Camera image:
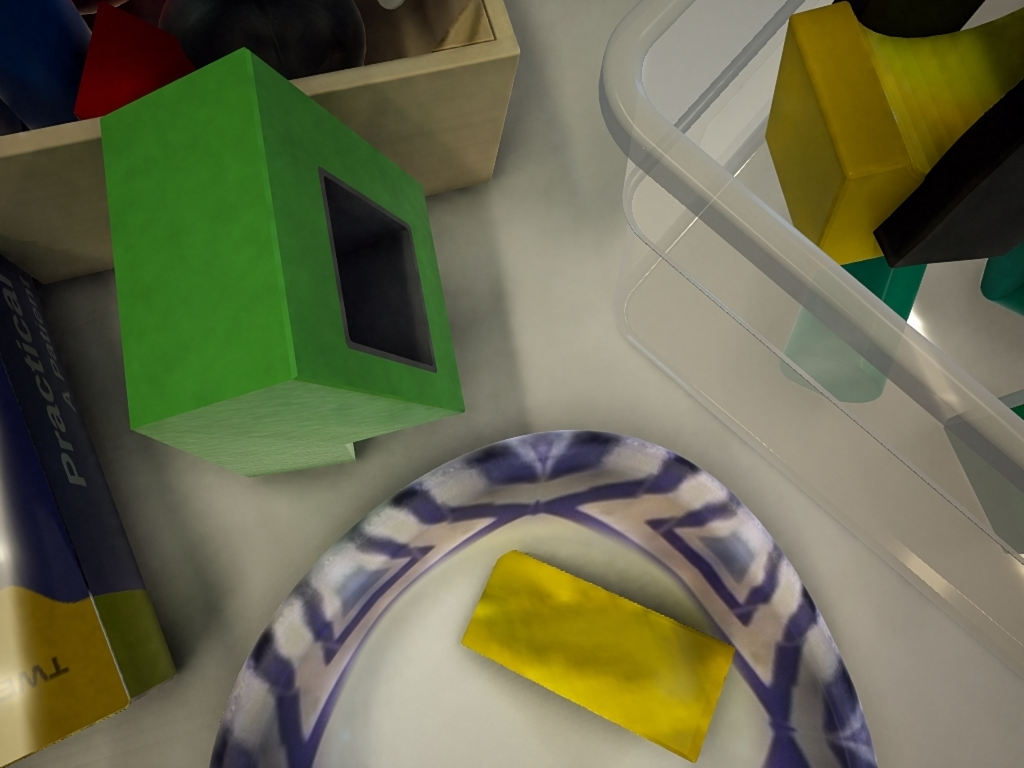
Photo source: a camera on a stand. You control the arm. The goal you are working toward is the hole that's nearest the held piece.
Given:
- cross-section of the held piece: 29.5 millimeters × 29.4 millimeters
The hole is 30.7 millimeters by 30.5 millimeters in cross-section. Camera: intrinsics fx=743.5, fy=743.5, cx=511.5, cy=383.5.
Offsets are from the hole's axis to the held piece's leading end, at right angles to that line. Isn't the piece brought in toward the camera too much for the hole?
No
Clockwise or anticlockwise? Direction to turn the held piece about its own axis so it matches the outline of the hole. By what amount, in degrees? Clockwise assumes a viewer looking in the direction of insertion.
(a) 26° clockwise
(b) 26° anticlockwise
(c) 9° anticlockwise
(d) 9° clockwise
c
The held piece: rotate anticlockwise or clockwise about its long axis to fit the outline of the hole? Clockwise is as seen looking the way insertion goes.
anticlockwise
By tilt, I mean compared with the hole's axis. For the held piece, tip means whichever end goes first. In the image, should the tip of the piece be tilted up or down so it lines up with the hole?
down
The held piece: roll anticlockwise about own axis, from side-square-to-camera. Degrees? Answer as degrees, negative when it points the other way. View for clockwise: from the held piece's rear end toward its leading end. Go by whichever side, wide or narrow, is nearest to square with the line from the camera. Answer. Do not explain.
-32
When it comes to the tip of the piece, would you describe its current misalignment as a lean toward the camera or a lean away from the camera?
Toward
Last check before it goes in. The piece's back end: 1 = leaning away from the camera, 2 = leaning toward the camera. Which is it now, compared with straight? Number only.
1
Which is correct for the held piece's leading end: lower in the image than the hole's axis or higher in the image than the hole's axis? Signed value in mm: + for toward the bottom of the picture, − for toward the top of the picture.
3
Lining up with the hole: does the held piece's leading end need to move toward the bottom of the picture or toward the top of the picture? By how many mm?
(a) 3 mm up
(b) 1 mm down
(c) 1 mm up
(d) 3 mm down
a
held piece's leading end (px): (798, 153)
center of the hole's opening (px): (382, 278)
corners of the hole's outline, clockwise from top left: (323, 174), (408, 229), (433, 366), (350, 341)
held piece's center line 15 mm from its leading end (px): (894, 130)
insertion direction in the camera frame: [-0.91, 0.25, 0.32]
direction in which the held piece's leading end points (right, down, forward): [-0.97, 0.20, 0.13]
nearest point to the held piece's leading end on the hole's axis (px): (796, 135)
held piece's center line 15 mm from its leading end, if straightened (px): (898, 119)
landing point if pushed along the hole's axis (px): (395, 289)
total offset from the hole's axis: 4 mm
